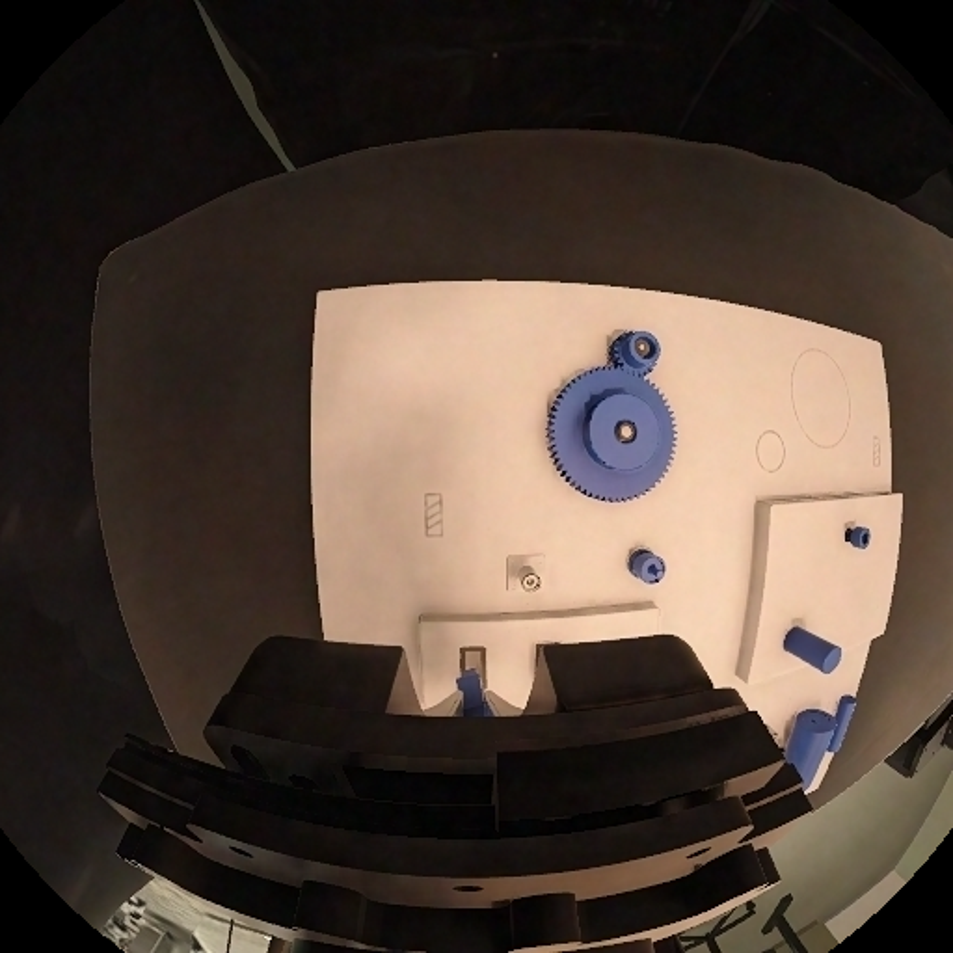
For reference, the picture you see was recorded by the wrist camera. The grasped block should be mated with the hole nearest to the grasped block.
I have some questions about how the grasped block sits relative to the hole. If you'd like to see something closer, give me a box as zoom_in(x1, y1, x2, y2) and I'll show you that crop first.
zoom_in(350, 600, 540, 790)
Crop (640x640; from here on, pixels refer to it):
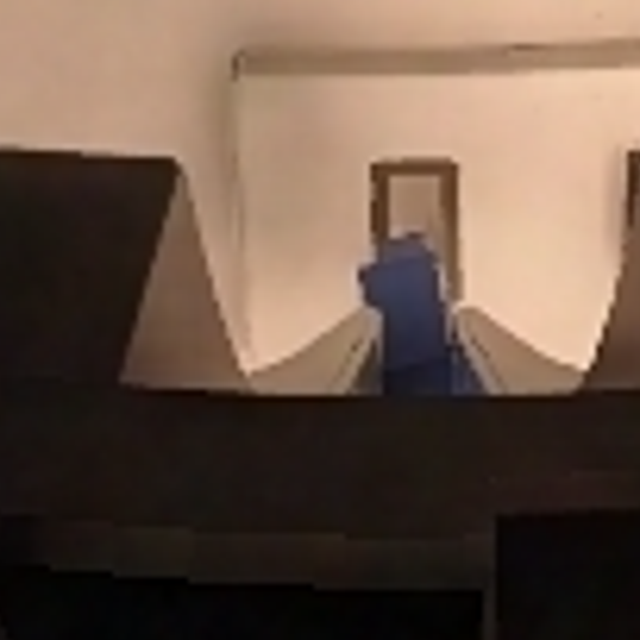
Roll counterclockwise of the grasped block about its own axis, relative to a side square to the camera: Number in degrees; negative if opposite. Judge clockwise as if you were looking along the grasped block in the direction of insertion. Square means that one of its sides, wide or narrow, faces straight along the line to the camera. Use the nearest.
13
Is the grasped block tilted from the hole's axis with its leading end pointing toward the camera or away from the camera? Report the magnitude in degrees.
away, 4°
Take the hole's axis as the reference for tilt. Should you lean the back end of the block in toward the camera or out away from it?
away
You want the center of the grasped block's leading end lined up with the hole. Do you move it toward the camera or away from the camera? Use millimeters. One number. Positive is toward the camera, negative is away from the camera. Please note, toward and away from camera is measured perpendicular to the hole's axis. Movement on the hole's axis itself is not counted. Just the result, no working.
-1.7
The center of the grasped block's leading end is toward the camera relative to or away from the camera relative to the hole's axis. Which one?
toward
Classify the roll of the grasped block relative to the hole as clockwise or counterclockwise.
counterclockwise
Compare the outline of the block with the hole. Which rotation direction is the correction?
Clockwise
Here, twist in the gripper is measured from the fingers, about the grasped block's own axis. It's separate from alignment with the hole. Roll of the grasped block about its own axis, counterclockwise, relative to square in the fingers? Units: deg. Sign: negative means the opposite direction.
14
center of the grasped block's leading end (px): (417, 296)
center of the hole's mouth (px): (416, 235)
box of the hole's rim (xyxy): [387, 174, 444, 293]
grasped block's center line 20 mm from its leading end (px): (419, 373)
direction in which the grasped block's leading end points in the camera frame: [-0.02, 0.04, 1.00]
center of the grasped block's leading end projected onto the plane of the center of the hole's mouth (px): (415, 224)
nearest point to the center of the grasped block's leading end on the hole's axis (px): (417, 307)
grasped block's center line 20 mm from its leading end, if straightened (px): (418, 383)
